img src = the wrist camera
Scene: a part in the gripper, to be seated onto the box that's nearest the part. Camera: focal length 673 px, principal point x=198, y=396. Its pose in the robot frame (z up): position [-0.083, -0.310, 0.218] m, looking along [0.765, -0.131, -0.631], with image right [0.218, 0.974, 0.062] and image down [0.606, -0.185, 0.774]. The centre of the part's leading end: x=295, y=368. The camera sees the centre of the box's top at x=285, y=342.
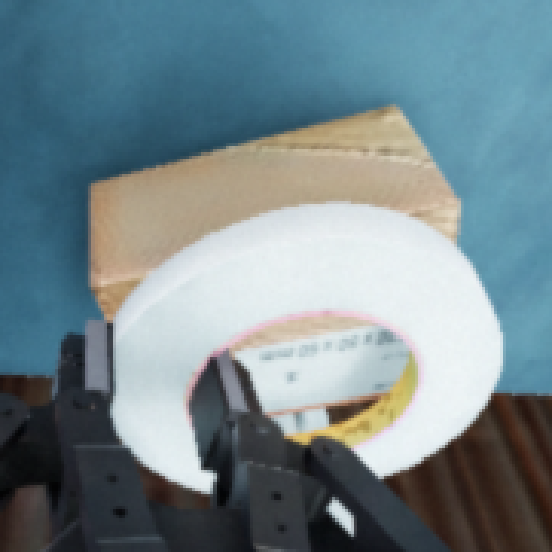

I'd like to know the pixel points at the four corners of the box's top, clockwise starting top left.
x=86, y=284, x=464, y=202, x=445, y=388, x=159, y=440
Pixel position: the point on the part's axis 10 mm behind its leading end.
x=299, y=393
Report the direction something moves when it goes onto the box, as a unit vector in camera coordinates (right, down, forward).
[-0.06, -0.77, 0.63]
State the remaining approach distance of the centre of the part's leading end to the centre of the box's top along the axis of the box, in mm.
17.8 mm
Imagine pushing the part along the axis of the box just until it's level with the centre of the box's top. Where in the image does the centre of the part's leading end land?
x=287, y=329
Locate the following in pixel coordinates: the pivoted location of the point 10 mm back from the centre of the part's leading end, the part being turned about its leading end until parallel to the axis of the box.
x=300, y=392
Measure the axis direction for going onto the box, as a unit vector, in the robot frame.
[0.00, 0.00, -1.00]
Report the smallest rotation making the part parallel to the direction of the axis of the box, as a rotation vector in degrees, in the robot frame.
[-1, -2, 0]
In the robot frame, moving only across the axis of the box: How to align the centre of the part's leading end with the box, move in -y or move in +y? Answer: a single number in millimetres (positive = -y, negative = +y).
+1.3
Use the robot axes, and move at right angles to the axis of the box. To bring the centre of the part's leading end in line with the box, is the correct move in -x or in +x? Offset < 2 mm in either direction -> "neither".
+x
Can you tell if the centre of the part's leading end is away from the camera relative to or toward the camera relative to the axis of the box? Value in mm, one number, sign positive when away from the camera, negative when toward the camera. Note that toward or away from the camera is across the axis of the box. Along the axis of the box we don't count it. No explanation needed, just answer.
-6.2
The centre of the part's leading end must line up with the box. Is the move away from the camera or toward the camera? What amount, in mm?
away, 6.2 mm
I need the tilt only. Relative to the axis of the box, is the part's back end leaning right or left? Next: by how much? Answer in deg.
left, 2°
